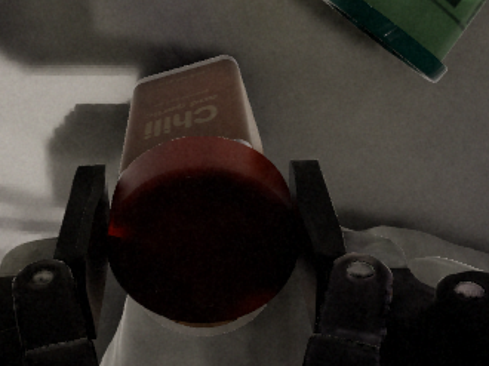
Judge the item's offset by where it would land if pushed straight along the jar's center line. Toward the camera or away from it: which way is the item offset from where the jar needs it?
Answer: Toward

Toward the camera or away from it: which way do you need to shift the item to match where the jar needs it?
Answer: Away

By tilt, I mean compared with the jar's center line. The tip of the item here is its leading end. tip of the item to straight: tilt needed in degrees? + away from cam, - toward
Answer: +4°

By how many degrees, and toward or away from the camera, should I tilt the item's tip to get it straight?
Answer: 4 degrees, away from the camera.

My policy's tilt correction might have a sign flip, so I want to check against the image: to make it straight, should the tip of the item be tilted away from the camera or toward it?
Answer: The tip should be tilted away from the camera.
